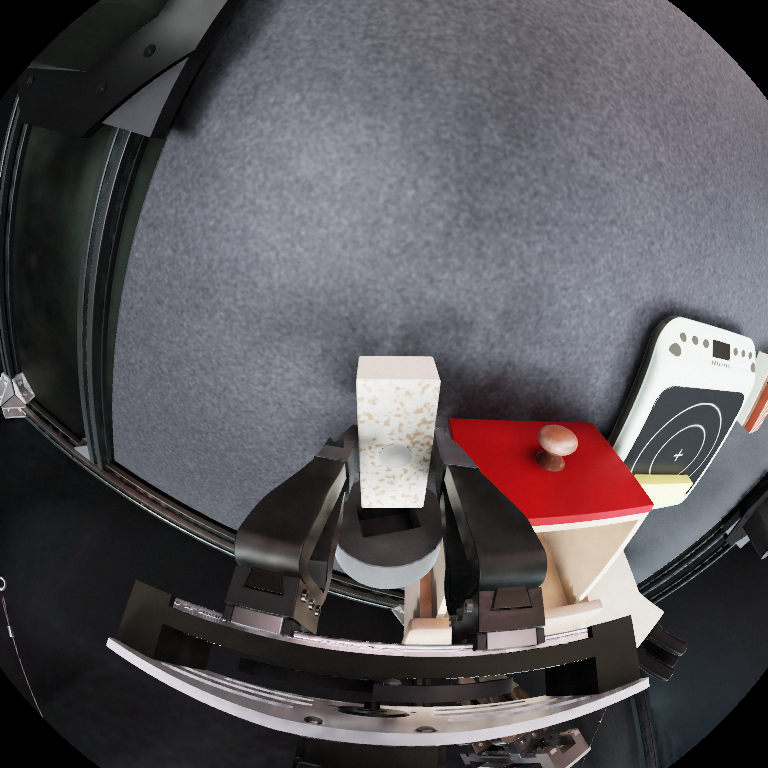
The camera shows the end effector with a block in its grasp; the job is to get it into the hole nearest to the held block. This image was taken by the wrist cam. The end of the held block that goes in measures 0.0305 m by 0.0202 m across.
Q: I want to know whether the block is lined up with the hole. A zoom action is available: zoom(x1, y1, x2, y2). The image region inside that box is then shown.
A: zoom(310, 320, 610, 620)
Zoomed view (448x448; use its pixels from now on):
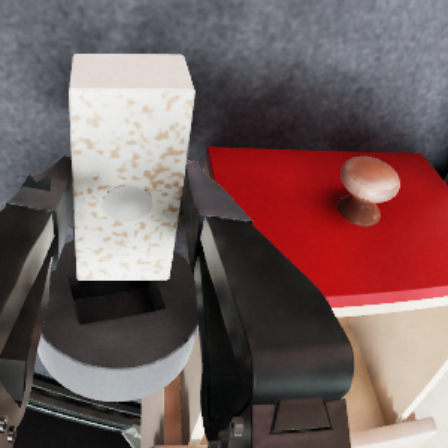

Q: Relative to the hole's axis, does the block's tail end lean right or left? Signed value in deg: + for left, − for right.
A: 0

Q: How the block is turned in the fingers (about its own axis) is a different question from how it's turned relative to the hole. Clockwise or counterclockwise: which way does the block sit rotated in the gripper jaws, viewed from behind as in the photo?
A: Counterclockwise

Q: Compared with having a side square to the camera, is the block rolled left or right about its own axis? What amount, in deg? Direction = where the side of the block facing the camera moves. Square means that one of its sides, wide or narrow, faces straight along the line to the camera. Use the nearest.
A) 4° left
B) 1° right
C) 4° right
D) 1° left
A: C

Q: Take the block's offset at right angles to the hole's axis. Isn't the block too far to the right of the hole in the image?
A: Yes

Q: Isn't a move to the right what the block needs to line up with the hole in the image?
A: No

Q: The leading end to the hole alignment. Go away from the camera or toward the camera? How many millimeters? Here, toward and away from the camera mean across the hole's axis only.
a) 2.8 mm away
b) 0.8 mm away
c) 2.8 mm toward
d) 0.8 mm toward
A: a

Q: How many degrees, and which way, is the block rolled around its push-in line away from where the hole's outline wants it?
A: 12° clockwise.

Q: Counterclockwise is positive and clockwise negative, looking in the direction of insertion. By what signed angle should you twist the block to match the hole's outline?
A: +12°
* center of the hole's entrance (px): [116, 293]
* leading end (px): [122, 258]
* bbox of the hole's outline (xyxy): [68, 263, 166, 325]
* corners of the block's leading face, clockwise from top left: [79, 237], [163, 237], [169, 280], [77, 281]
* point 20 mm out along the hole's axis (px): [117, 261]
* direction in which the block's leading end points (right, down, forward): [-0.01, 0.86, 0.51]
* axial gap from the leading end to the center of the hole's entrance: 24.8 mm
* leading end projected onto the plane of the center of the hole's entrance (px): [120, 299]
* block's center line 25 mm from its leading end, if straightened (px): [125, 207]
